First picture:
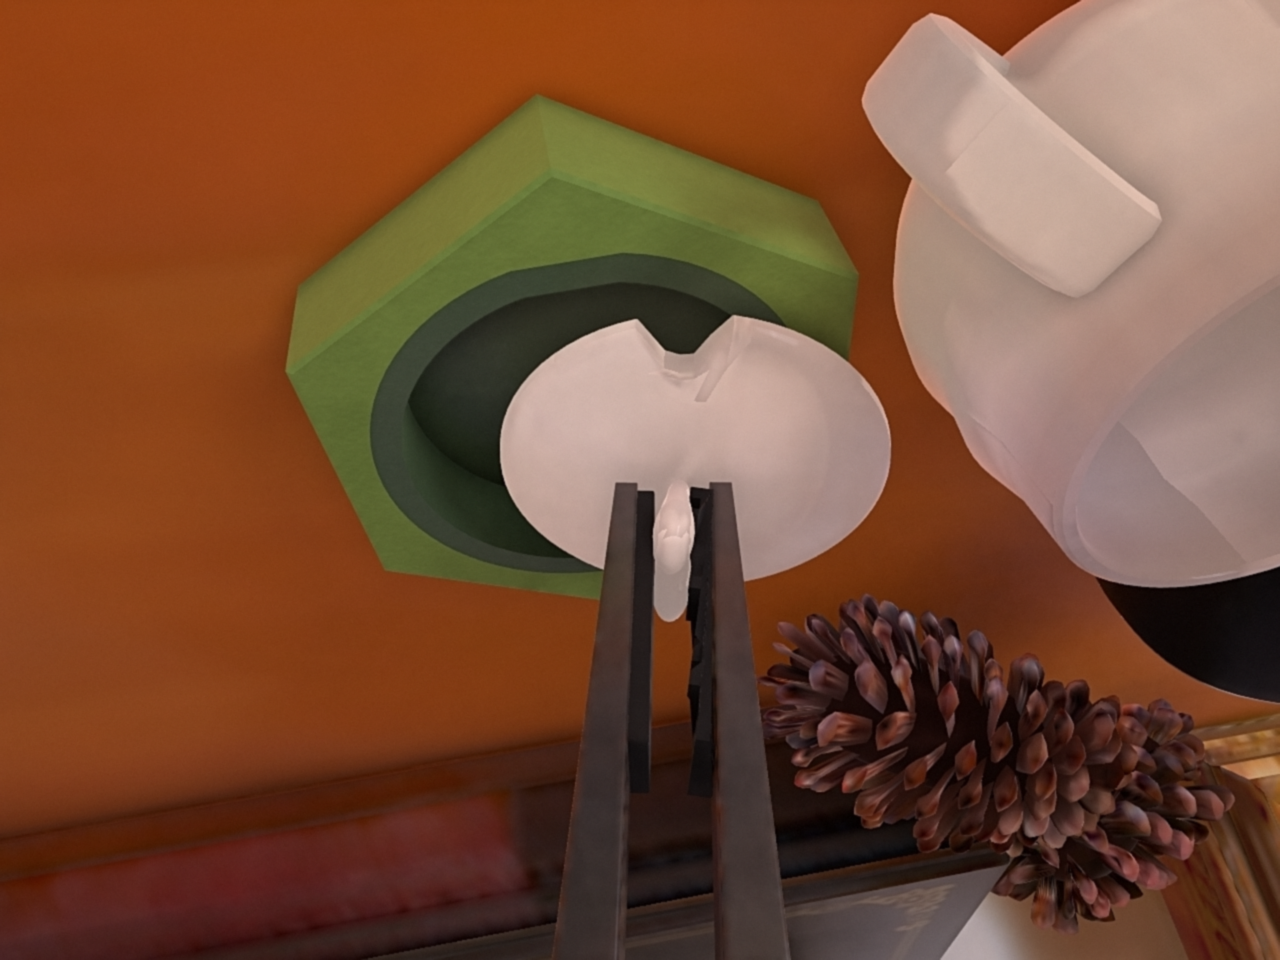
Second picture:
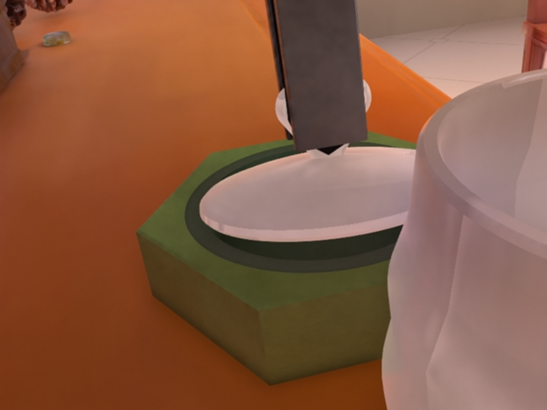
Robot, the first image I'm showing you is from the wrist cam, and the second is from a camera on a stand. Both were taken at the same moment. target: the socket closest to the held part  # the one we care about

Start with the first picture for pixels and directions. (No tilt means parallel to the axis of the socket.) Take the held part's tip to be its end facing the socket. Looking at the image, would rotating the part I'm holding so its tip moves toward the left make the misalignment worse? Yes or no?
No

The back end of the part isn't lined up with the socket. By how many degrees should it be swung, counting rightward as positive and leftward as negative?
+12°

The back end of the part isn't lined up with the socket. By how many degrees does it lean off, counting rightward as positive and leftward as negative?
-12°

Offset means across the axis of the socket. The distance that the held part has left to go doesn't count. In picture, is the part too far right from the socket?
Yes

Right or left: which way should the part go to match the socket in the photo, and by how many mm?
Left, 17.7 mm

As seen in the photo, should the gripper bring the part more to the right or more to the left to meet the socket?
It should bring it more to the left.
